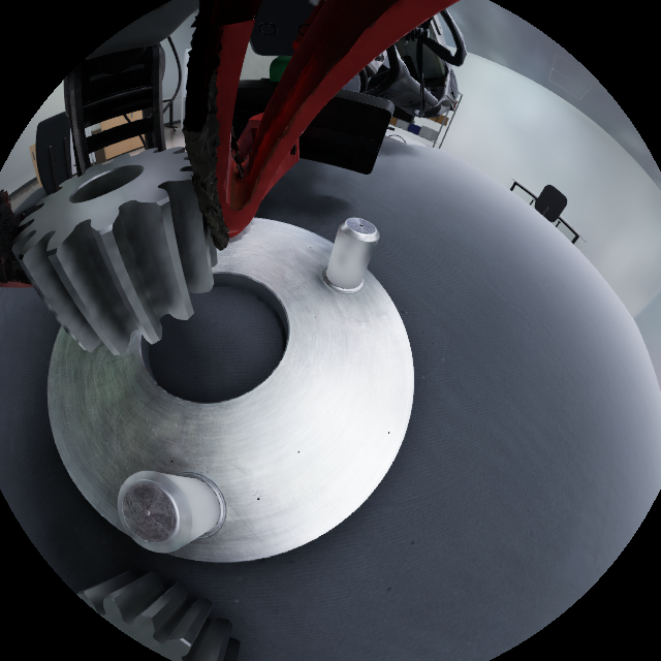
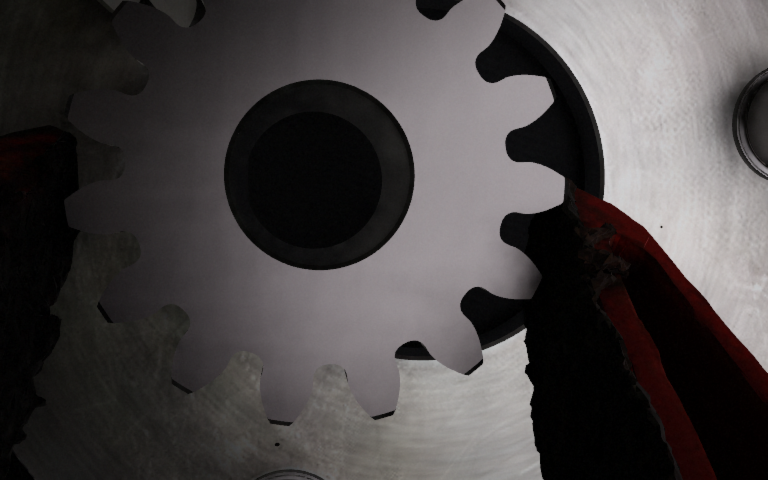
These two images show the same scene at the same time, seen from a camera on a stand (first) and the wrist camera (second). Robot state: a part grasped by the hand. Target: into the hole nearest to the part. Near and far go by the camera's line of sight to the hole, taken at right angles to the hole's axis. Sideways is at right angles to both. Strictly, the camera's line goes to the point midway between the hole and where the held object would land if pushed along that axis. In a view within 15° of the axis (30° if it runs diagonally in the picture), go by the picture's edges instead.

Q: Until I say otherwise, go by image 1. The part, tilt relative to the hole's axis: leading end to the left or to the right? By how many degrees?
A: Left, 1°
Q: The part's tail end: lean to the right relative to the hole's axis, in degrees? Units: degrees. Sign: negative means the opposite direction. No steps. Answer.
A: 1
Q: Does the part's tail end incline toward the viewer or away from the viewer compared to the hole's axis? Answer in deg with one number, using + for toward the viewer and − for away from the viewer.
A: 0
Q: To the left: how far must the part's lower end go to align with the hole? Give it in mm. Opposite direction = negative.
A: -16
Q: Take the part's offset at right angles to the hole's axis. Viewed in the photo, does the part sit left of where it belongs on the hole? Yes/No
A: Yes
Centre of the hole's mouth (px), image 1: (211, 326)
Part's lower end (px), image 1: (135, 278)
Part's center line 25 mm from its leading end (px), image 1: (106, 182)
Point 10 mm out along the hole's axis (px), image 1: (205, 306)
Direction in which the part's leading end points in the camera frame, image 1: [-0.22, 0.58, 0.79]
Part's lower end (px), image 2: (313, 180)
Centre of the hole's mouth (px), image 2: (425, 178)
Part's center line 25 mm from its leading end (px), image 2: (320, 175)
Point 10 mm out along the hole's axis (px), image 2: (435, 177)
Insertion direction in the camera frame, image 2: [-0.08, -0.05, 1.00]
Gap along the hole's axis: 27 mm
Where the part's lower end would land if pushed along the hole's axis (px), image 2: (312, 183)
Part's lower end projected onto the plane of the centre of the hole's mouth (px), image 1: (166, 340)
